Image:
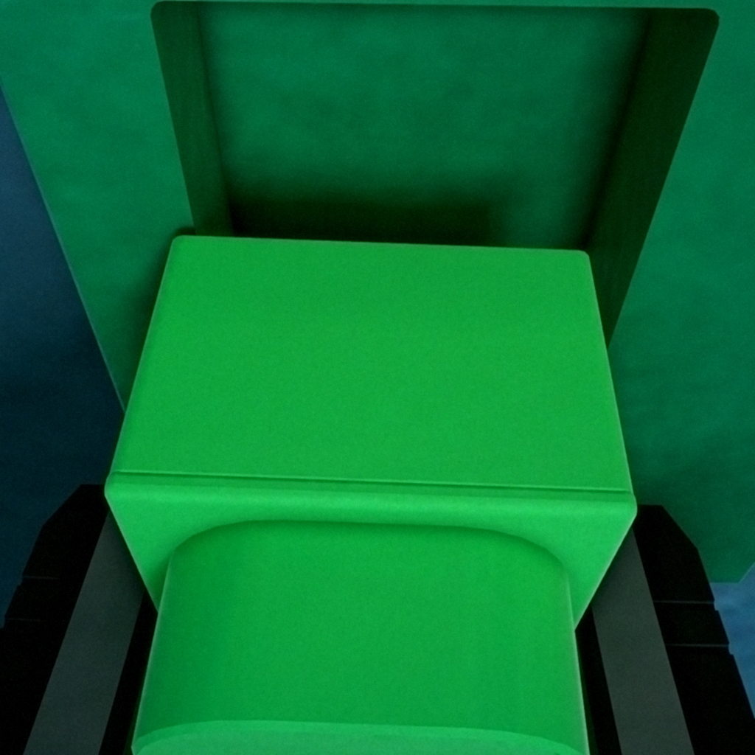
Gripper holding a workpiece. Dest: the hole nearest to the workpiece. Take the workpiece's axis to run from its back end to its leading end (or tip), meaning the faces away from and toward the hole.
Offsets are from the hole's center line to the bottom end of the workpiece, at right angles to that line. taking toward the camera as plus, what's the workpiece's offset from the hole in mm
-15.8 mm
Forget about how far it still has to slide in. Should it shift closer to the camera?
Yes
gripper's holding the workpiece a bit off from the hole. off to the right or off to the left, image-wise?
to the left
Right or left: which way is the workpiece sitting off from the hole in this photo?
left
